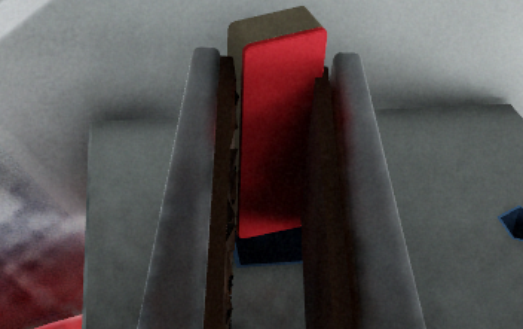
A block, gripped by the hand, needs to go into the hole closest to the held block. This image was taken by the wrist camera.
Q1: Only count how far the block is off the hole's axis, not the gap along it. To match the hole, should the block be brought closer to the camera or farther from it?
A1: Farther

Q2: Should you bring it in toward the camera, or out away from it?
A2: Out away from it

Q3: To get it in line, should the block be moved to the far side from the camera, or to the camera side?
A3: To the far side from the camera, 5.2 mm.

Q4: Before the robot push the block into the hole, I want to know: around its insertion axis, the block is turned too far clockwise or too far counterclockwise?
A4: Too far counterclockwise

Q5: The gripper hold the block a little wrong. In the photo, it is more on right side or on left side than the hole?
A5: Left side

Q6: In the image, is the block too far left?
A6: Yes

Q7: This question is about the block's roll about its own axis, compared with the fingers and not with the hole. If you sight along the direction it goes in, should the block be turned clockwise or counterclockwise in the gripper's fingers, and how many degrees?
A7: Clockwise, 16 degrees

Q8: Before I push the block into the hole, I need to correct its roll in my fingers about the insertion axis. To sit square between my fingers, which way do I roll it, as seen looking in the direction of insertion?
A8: Clockwise

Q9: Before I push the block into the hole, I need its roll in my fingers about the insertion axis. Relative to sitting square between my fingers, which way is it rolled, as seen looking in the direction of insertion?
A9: Counterclockwise
